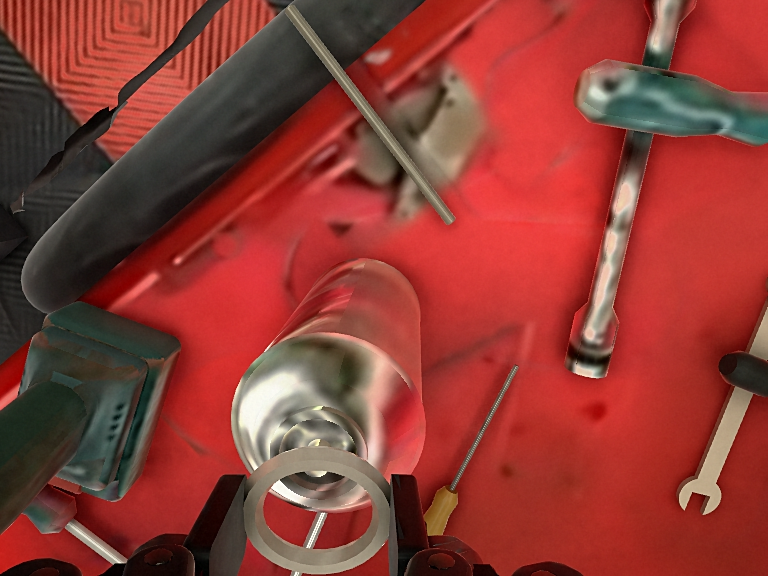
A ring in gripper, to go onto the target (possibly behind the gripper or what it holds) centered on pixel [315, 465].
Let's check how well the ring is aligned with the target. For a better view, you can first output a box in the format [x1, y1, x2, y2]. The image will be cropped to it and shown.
[190, 346, 420, 576]
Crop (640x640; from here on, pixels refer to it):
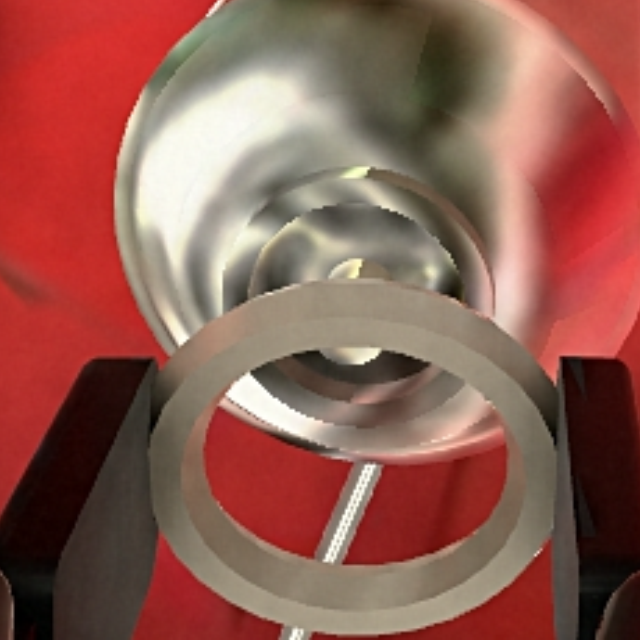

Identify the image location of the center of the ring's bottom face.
[358, 440]

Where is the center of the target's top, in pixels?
[348, 331]

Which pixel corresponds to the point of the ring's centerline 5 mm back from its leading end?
[354, 479]

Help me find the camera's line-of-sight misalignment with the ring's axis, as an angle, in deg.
43°

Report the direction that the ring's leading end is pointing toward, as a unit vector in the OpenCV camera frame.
[-0.02, -0.39, 0.92]

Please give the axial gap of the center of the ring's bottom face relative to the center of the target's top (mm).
18 mm

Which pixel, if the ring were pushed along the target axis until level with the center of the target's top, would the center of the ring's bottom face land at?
[385, 342]

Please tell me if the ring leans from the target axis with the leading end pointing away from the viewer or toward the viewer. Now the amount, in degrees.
toward, 9°

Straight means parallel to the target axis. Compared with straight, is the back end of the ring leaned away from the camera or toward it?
Away from the camera

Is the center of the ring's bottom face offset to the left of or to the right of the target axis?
right

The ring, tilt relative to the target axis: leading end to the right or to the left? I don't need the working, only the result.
left

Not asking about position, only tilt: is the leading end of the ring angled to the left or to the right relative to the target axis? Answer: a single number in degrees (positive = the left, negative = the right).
6
